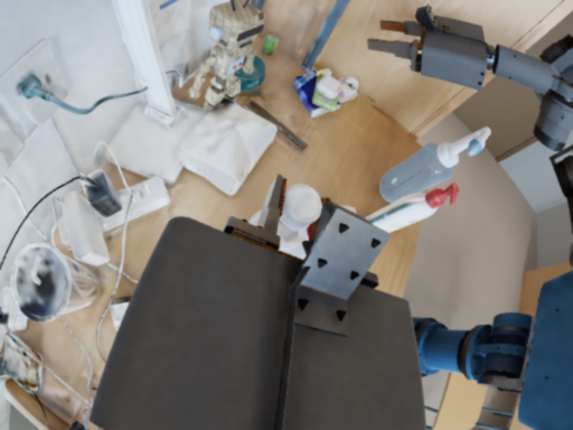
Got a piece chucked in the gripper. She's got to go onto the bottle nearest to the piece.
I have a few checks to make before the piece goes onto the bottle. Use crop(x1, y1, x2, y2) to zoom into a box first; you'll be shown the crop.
crop(220, 160, 340, 280)
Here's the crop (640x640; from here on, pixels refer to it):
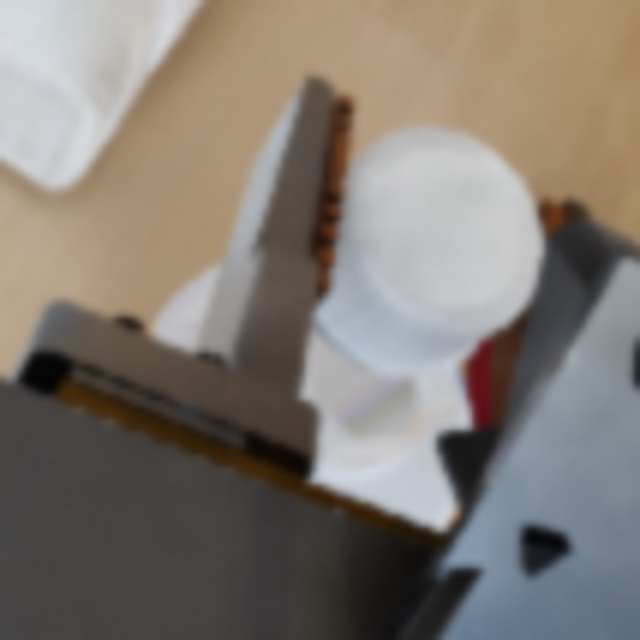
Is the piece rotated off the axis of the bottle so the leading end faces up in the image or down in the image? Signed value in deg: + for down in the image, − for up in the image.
1
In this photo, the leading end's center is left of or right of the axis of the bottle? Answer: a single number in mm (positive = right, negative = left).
-3
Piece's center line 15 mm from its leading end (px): (444,231)
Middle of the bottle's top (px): (378,368)
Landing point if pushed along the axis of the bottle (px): (358,299)
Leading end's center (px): (392,268)
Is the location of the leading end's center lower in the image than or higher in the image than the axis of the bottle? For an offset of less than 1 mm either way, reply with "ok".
Higher
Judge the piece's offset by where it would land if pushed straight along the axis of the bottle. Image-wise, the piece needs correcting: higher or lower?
Lower
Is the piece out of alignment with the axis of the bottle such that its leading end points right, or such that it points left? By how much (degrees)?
Left, 6 degrees
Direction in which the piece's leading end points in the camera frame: [-0.41, 0.29, 0.86]
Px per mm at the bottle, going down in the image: 6.9
